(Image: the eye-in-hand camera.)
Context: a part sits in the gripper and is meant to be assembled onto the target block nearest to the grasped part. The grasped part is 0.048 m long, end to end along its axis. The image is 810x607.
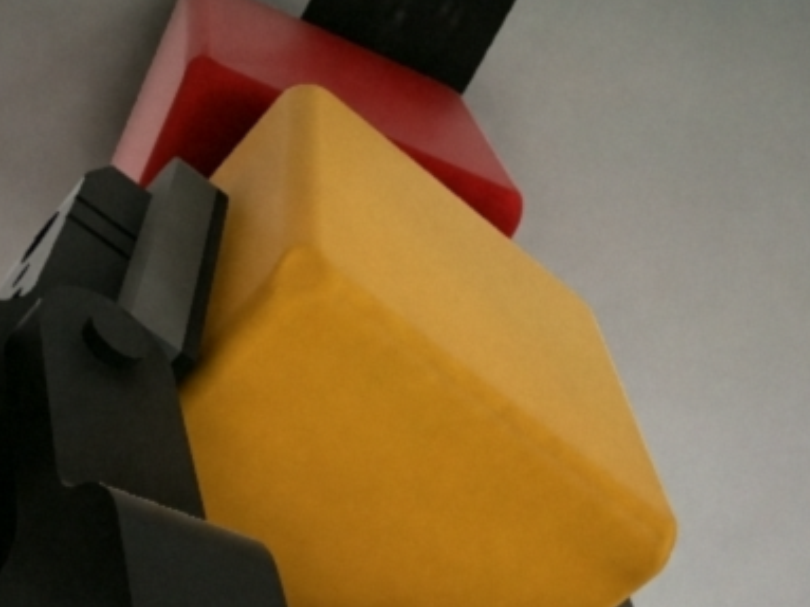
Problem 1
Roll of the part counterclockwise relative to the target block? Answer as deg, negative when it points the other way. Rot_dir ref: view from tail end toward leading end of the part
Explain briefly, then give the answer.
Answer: Across its leading end, its midline runs from (176, 214) to (463, 425)
Matched to the target block, that would run from (151, 253) to (490, 393)
So it's rolled about 15° clockwise
So: -15
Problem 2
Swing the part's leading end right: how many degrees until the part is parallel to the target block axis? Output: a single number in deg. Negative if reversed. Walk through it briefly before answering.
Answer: Leading end at (327, 325)
30 mm back along its center line: (330, 466)
If it were straight, that would be at (356, 462)
The difference has a component of 26.9 px left
At about 9.53 px/mm, that's 26.9 / 9.53 = 2.8 mm
Its tail end leans asin(2.8 / 30) = 5° that way, so its leading end points right
So: -5
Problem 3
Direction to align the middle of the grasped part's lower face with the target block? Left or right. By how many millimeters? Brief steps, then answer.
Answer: Leading end at (327, 325), target block at (293, 293)
Gap along the axis ≈ 9.3 mm
Pushed straight on, it lands at (319, 292)
Its miss has a component of 26.4 px right
Scale that way ≈ 7.57 px/mm
Offset = 26.4 / 7.57 = 3.5 mm
So: 3.5 mm left
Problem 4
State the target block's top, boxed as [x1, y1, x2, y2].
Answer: [60, 61, 534, 481]
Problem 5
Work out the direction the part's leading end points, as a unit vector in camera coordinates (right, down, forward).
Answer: [0.00, -0.52, 0.85]
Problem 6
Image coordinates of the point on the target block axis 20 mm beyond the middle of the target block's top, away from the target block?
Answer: (306, 370)
